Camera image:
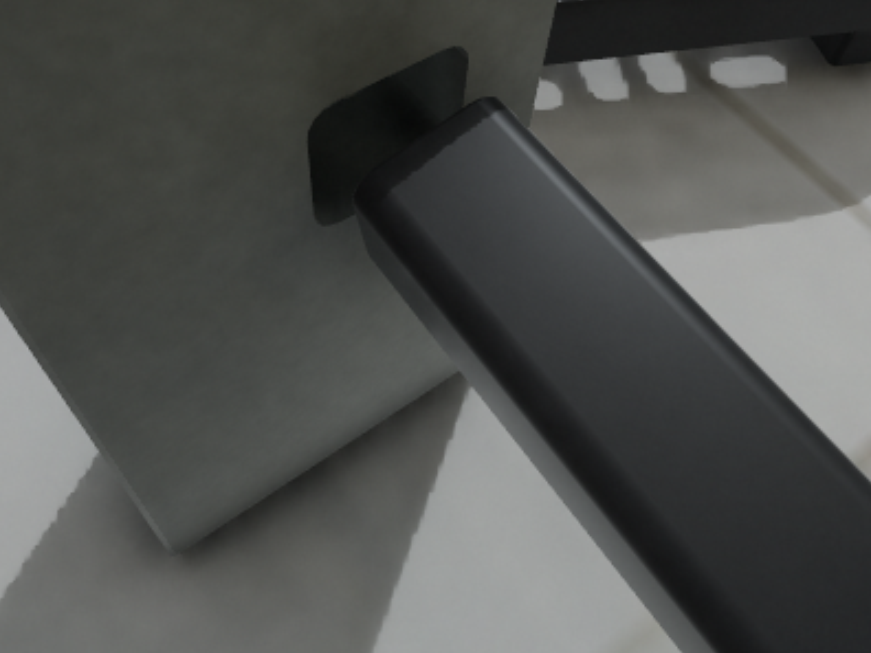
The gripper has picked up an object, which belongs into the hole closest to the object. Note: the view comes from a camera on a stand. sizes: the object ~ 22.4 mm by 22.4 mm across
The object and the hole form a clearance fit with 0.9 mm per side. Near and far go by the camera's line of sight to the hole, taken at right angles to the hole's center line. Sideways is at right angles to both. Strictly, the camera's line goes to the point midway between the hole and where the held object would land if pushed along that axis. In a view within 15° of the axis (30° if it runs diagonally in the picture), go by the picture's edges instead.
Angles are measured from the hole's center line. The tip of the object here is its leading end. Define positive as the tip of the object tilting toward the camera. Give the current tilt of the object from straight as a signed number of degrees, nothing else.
4
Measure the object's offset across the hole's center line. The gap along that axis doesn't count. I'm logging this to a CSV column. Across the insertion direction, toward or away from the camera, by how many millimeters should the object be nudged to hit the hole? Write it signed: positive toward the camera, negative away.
1.9
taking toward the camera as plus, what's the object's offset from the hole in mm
-1.9 mm
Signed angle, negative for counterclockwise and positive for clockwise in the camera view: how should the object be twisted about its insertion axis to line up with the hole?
11°
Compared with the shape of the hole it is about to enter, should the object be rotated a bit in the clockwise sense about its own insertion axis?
Yes
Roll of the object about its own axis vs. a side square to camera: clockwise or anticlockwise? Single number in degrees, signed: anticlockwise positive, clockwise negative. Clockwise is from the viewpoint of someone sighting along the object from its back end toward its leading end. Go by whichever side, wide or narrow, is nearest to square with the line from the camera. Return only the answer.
-16
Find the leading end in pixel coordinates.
(428, 178)
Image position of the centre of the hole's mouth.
(390, 140)
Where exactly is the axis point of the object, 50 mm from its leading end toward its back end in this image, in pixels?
(713, 505)
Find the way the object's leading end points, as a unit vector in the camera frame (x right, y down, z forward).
[-0.59, -0.70, 0.41]
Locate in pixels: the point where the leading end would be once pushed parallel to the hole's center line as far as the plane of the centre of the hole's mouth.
(397, 143)
